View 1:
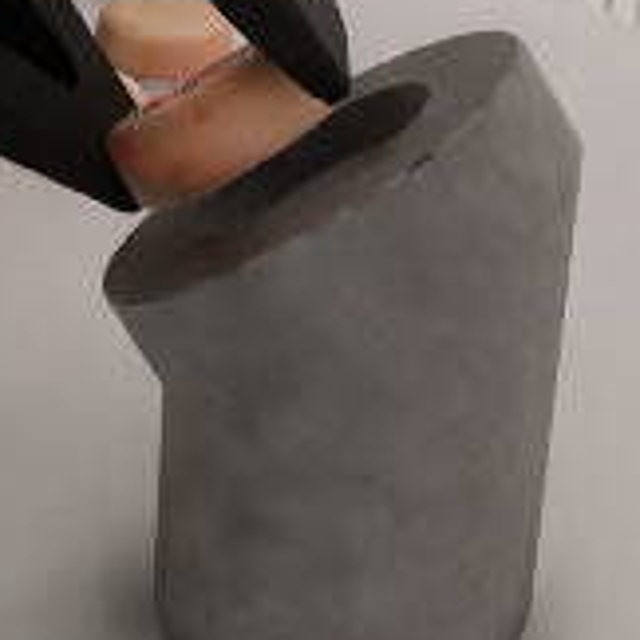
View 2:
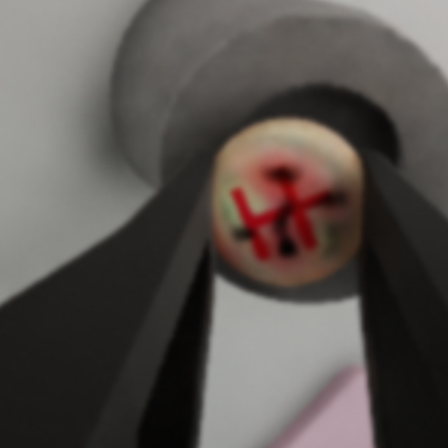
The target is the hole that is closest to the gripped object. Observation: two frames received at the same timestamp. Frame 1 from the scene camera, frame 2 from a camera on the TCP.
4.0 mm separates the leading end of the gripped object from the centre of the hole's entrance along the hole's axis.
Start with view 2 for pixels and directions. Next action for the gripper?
Swing the gripped object's tail end 6° away from the camera, pivoting on its leading end. Move the gripped object 5.5 mm right and 1.6 mm toward the camera. Then slide it straight in.
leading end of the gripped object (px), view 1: (249, 155)
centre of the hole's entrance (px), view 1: (310, 157)
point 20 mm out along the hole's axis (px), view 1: (218, 7)
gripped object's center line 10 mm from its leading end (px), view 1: (203, 78)
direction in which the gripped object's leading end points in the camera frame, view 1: [0.50, 0.86, 0.12]
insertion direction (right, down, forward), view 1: [0.49, 0.84, 0.22]
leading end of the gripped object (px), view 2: (286, 192)
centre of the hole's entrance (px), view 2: (316, 170)
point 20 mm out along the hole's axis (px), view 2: (326, 219)
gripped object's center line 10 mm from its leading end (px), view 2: (287, 212)
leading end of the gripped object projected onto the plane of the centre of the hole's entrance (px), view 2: (285, 183)
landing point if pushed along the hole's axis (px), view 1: (267, 184)
